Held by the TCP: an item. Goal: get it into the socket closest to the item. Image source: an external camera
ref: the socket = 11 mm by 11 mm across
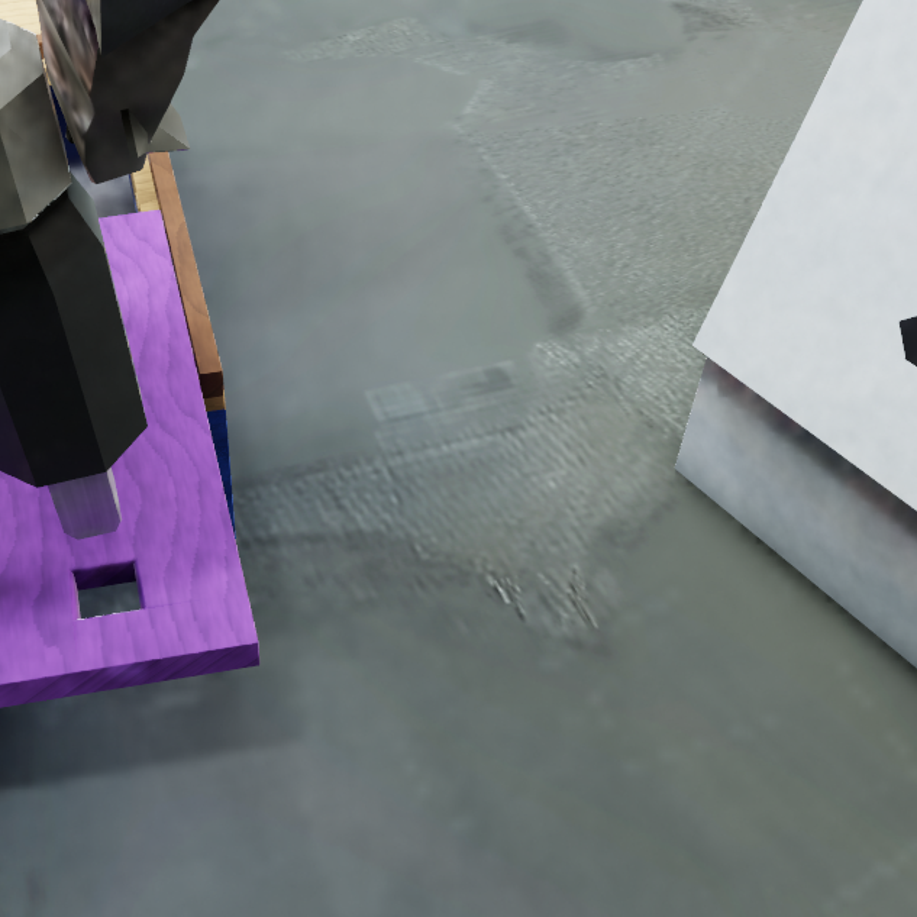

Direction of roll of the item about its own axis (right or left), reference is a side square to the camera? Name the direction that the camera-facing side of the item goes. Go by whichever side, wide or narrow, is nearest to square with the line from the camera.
left

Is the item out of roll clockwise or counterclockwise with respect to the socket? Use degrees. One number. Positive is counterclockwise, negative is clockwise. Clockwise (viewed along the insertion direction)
1.5

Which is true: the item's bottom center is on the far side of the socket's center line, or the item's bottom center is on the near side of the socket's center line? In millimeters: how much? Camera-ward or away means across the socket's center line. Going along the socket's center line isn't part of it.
far side, 4.6 mm

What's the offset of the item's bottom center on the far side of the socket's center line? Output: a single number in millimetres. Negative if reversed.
4.6

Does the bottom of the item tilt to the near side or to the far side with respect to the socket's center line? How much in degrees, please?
far side, 3.0°

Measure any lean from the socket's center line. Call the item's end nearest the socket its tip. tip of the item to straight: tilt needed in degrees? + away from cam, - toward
-3.0°
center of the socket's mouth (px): x=106, y=587
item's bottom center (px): x=94, y=521
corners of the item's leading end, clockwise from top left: x=69, y=509, x=114, y=499, x=120, y=533, x=74, y=543
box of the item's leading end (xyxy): [69, 499, 120, 543]
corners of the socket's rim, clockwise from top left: x=70, y=568, x=135, y=558, x=142, y=606, x=76, y=617
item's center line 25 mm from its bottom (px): x=61, y=418
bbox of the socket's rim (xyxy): [70, 558, 142, 617]
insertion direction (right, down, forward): [0.06, 0.64, 0.77]
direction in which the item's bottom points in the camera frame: [0.13, 0.58, 0.81]
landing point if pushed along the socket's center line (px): x=104, y=568
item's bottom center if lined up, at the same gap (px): x=96, y=540
